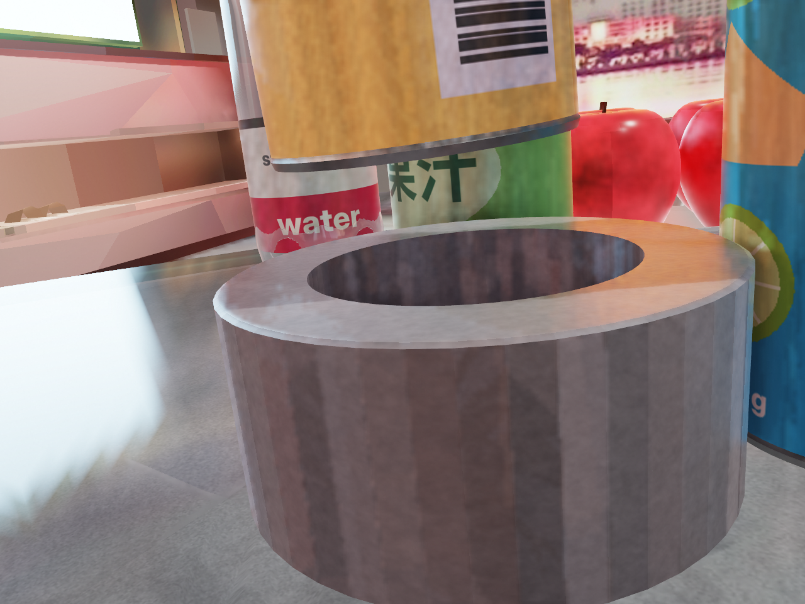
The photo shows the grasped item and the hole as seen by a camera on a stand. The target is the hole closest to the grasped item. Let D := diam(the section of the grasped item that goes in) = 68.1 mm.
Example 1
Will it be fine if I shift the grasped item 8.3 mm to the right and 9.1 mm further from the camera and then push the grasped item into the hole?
Not yet. That move goes the wrong way. Swing the grasped item's rear end 3 degrees to the right, pivoting on its bottom. Move the grasped item 8.3 mm to the right and 9.1 mm nearer to the camera. Then guide it straight in.
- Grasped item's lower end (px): (423, 145)
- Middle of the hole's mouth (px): (470, 258)
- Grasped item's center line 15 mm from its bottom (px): (414, 75)
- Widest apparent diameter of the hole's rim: 338 px
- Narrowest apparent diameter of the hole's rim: 73 px
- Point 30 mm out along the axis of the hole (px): (460, 117)
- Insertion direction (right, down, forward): [0.10, 0.96, 0.27]
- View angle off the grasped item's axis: 86 degrees
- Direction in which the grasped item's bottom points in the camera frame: [0.14, 0.95, 0.29]
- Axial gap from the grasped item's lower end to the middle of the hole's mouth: 24.7 mm
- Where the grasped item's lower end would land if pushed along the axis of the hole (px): (433, 253)
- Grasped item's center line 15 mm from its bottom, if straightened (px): (417, 75)
